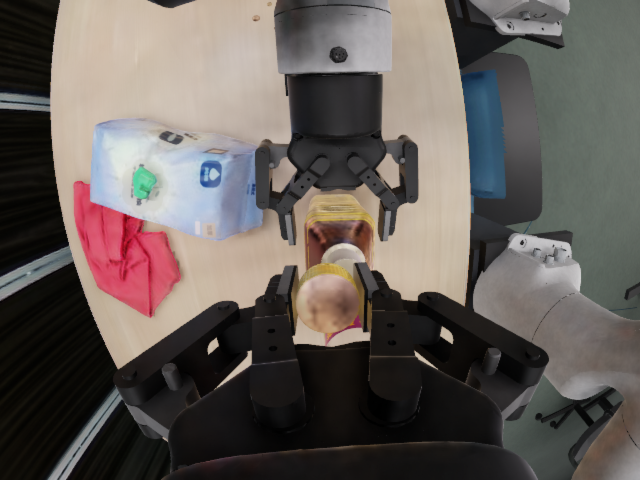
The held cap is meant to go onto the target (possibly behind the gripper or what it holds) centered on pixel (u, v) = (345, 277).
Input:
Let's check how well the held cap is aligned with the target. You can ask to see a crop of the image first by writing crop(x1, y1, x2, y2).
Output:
crop(270, 230, 400, 360)
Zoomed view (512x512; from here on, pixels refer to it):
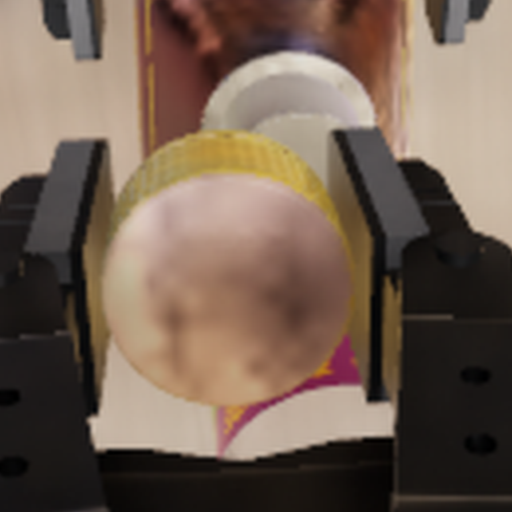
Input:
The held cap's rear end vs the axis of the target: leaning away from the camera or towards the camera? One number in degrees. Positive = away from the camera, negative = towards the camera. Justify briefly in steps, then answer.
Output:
Leading end at [223, 241]
20 mm back along its center line: [227, 288]
If it were straight, that would be at [226, 311]
The difference has a component of 21.9 px towards the camera
At about 7.03 px/mm, that's 21.9 / 7.03 = 3.1 mm
Its rear end leans asin(3.1 / 20) = 9° that way, so its leading end points away from the camera
=> -9
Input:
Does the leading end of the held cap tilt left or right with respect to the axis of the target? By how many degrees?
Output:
2° left
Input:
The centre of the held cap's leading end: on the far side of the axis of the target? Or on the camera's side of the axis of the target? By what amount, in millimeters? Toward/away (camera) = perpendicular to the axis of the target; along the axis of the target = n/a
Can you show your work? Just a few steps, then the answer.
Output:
Leading end at [223, 241], target at [298, 185]
Gap along the axis ≈ 25.2 mm
Pushed straight on, it lands at [220, 172]
Its miss has a component of 22.6 px towards the camera
Scale that way ≈ 5.69 px/mm
Offset = 22.6 / 5.69 = 4.0 mm
=> 4.0 mm to the camera's side
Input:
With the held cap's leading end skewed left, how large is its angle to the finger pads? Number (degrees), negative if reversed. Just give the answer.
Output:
0
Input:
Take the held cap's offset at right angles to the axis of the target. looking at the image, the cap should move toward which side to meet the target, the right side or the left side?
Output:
the right side
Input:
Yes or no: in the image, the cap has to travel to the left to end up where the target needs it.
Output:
No
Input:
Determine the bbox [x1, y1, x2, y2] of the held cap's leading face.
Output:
[109, 129, 337, 346]
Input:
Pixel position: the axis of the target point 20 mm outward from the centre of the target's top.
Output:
[309, 239]
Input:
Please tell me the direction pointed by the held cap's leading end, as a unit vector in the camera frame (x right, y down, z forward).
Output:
[0.00, -0.12, 0.99]
